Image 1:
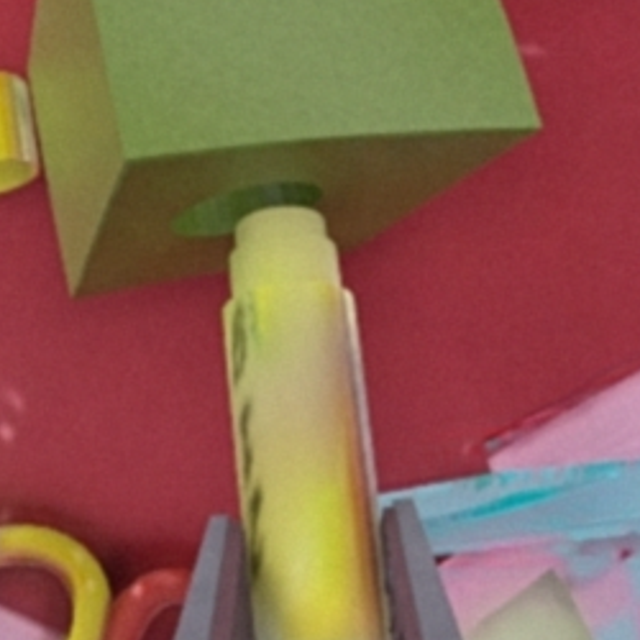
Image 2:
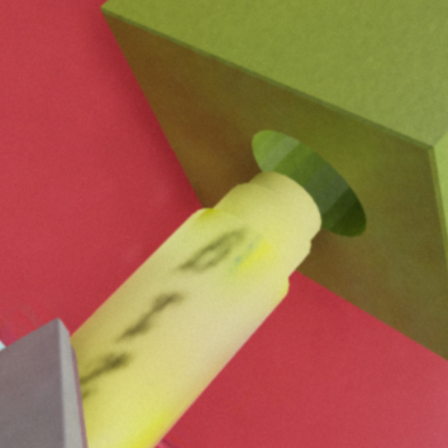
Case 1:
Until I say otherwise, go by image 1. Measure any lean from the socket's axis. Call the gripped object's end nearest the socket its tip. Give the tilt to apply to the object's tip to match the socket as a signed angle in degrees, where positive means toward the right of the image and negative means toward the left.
-7.1°
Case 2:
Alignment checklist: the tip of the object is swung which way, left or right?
right
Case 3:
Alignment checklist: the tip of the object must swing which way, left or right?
left
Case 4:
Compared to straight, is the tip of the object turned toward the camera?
No
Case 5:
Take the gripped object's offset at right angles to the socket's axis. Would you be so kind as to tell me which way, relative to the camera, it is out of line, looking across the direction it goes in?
Away from the camera
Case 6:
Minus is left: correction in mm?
-5.1 mm
